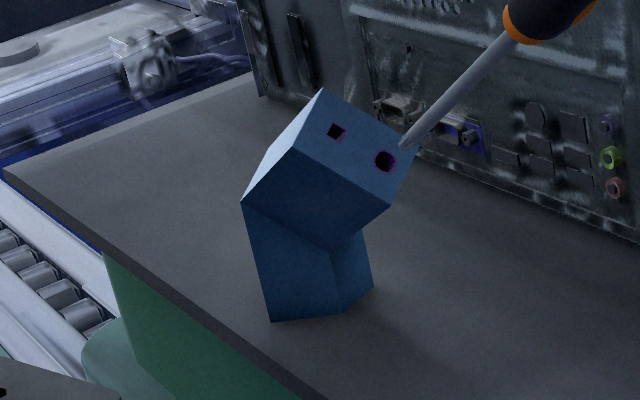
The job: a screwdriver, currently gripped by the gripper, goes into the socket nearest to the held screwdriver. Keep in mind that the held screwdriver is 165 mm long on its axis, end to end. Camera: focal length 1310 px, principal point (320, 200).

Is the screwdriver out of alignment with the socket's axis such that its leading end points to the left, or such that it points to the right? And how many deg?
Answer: 2° right
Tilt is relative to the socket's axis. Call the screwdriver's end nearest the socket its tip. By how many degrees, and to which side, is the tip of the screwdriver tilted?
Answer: 2° to the right
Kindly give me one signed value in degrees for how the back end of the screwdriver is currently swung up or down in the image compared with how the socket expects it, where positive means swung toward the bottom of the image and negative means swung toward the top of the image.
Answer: -2°
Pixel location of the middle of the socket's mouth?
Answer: (385, 161)
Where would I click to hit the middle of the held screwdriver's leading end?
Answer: (401, 148)
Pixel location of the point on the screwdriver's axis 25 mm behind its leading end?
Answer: (434, 114)
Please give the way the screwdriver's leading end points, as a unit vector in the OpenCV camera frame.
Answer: [-0.29, 0.32, 0.90]
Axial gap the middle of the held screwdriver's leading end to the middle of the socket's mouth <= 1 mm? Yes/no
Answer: no
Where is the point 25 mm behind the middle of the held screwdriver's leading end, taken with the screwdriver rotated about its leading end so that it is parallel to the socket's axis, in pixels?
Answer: (437, 118)
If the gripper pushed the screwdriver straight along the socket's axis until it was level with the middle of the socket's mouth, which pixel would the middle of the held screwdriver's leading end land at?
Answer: (387, 160)
